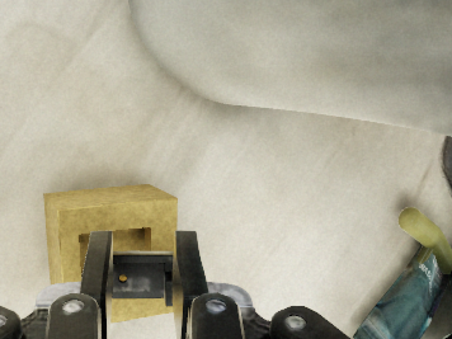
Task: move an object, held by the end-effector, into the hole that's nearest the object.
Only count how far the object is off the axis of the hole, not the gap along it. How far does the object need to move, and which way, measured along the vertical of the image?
2.3 mm toward the top
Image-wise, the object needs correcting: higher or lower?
Higher
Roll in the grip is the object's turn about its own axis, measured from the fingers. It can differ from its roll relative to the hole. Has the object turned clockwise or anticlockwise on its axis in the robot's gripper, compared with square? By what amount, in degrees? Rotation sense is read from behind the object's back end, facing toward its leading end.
anticlockwise, 2°
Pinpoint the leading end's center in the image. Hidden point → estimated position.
[142, 274]
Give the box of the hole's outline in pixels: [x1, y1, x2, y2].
[78, 226, 151, 289]
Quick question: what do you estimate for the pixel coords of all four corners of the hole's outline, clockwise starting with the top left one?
[78, 234], [151, 226], [151, 279], [81, 289]
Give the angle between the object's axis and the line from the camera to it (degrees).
21°
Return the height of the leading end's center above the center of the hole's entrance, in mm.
12.3 mm
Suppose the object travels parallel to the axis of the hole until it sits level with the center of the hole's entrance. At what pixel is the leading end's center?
[129, 262]
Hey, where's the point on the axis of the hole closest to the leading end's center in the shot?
[128, 269]
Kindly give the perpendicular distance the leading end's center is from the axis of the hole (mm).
5.5 mm
